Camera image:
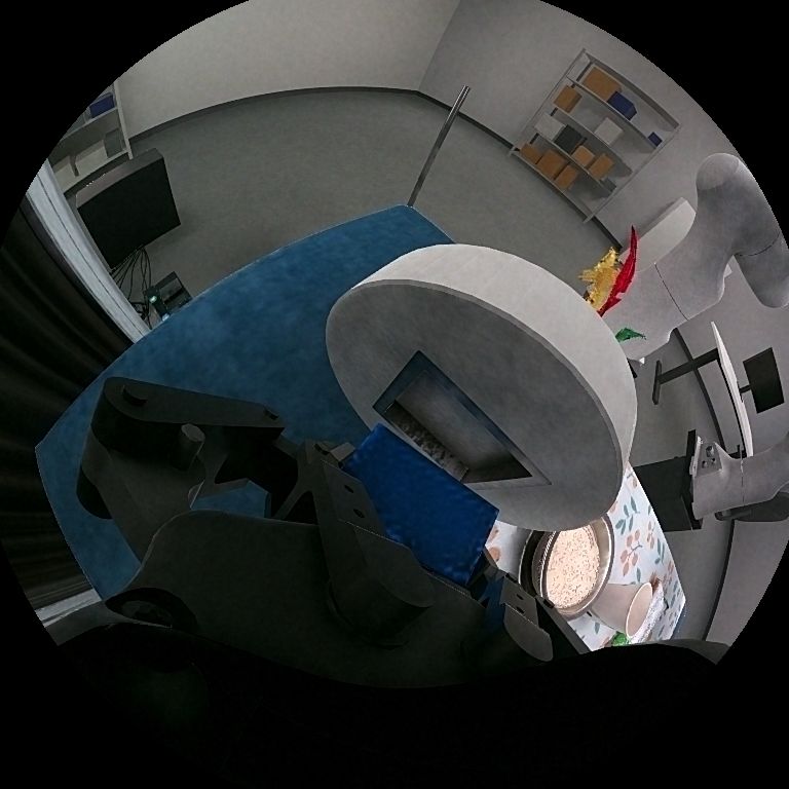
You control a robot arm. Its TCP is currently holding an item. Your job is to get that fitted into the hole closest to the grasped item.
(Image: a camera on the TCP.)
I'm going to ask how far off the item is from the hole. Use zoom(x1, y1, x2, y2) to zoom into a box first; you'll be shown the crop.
zoom(330, 340, 630, 640)
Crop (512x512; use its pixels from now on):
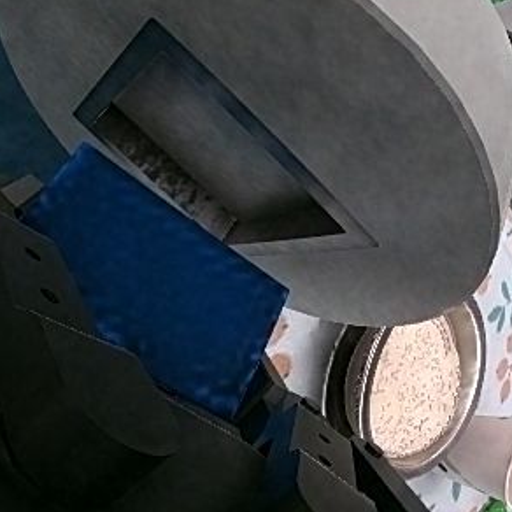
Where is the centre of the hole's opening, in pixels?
(200, 171)
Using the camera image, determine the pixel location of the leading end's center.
(142, 252)
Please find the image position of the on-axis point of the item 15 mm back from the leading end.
(115, 294)
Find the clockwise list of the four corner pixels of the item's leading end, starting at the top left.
(84, 139), (291, 290), (179, 322), (33, 218)
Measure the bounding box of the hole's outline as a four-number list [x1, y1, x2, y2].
[89, 49, 347, 245]
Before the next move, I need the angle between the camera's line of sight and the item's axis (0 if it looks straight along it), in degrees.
66°
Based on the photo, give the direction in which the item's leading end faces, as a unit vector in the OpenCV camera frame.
[0.51, -0.62, 0.60]
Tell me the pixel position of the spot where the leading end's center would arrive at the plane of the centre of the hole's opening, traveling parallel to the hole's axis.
(195, 184)
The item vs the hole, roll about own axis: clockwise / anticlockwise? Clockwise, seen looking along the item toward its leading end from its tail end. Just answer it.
Anticlockwise
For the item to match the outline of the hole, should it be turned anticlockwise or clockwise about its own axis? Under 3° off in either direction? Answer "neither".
Clockwise
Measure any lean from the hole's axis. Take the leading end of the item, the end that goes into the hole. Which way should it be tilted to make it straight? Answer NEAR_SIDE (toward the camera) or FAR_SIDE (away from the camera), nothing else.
NEAR_SIDE
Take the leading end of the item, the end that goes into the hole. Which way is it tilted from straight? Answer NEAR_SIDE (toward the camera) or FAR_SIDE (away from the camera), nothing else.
FAR_SIDE
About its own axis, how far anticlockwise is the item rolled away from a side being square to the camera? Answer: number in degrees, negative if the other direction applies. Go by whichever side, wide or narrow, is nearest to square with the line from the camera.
-12
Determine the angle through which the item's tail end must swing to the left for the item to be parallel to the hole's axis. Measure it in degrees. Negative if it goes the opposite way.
+6
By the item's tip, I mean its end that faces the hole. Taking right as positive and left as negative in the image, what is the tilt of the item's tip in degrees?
-6°
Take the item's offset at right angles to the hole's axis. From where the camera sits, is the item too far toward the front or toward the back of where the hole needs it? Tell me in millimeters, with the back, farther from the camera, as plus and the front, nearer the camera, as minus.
+10 mm
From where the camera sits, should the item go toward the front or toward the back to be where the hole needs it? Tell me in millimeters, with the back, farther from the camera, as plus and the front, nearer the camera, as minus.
-10 mm
